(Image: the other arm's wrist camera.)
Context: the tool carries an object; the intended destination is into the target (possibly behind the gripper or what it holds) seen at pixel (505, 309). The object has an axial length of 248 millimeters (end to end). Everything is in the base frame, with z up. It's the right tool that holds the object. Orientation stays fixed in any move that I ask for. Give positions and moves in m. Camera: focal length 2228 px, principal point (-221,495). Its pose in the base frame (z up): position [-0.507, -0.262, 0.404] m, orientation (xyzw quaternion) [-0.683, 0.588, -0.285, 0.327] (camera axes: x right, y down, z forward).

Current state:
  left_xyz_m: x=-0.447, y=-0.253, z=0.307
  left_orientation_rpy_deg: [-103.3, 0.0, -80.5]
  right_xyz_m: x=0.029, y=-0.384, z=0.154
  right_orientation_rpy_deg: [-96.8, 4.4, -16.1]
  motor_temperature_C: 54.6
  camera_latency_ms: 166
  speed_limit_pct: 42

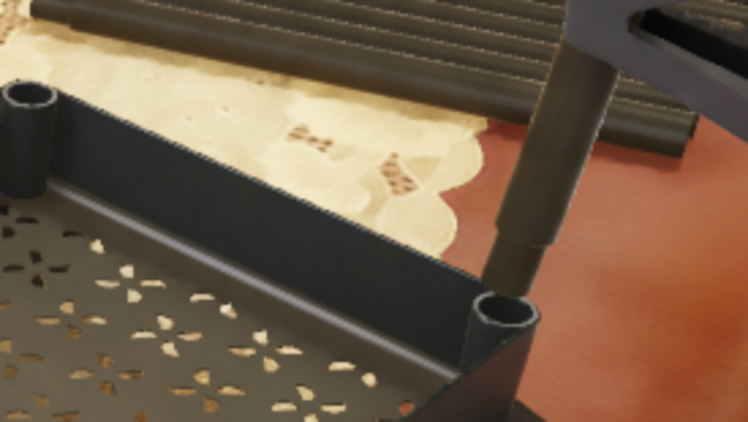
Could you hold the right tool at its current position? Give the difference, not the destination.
x=0.000, y=0.000, z=0.000
